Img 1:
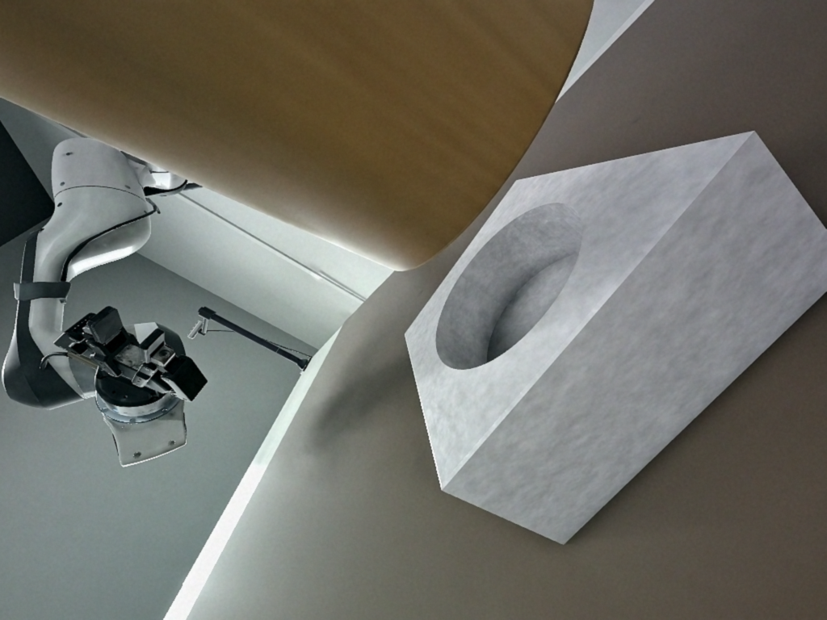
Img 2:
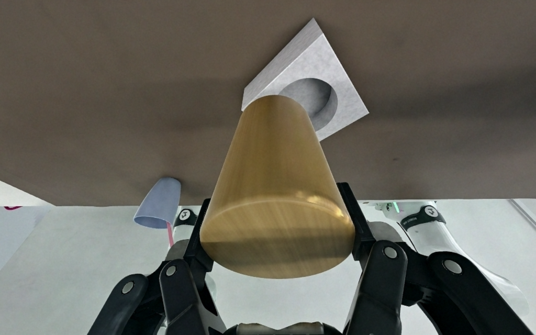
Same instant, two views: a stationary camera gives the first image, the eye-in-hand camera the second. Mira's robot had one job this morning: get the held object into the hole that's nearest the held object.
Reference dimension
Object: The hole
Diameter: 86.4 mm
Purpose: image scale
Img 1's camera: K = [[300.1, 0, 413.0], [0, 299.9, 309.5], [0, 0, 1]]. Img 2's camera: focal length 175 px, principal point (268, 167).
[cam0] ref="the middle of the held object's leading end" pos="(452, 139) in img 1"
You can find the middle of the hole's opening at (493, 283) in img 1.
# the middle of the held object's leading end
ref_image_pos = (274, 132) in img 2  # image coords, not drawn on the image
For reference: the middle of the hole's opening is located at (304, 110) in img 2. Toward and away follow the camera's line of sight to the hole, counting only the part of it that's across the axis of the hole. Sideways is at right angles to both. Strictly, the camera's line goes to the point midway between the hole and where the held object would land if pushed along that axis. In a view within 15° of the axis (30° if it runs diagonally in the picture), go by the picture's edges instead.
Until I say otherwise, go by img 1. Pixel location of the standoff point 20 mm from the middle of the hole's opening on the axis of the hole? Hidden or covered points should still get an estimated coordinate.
(459, 259)
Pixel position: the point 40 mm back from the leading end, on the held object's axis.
(310, 37)
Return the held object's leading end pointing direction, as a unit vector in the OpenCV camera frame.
[0.85, 0.33, 0.42]
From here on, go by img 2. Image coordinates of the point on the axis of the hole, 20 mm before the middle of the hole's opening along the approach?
(306, 119)
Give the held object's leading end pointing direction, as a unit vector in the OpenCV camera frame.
[0.02, -0.63, 0.78]
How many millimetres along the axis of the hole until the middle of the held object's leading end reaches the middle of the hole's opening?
54 mm
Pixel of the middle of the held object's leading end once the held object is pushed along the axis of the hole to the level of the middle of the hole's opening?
(273, 104)
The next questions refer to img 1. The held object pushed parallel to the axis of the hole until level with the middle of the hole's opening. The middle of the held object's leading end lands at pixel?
(579, 249)
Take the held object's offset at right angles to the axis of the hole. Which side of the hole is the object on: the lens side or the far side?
the lens side
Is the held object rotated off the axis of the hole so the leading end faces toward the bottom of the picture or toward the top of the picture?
up
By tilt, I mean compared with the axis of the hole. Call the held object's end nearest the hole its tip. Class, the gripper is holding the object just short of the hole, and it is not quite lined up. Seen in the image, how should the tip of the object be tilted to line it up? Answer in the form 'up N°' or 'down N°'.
down 6°
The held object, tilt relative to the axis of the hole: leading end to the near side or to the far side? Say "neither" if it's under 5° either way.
far side
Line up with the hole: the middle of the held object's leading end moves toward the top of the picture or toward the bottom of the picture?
down
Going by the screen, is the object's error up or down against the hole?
The error is up on the screen.
